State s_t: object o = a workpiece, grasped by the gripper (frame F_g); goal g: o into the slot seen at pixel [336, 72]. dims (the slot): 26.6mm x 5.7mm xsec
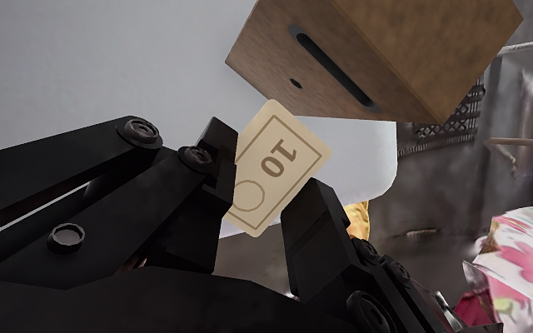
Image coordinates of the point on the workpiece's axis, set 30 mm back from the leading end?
(240, 199)
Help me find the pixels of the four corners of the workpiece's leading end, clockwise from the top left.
(270, 95), (273, 97), (336, 153), (330, 148)
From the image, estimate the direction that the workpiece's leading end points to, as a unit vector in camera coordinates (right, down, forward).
[0.64, -0.75, -0.16]
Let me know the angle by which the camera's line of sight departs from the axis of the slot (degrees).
67°
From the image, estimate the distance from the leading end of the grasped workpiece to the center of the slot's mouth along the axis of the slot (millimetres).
12.9 mm
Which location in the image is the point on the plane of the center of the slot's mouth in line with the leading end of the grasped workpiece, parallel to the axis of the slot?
(330, 90)
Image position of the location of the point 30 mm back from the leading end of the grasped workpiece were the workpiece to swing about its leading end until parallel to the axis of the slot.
(243, 206)
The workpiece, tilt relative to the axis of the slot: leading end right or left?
right
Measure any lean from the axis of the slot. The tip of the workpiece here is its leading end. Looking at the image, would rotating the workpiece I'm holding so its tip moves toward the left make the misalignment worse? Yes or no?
No
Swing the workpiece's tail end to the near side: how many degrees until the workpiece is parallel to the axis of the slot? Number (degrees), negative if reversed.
8
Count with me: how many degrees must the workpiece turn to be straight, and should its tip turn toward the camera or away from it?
8 degrees, away from the camera.
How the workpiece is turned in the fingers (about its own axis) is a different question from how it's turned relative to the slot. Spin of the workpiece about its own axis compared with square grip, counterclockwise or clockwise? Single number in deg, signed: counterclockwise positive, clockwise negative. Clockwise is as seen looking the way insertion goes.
-1
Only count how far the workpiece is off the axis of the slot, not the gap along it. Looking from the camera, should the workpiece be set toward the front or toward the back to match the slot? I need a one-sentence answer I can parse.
It should be set toward the front.
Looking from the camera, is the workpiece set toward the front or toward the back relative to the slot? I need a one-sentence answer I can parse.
It is set toward the back.
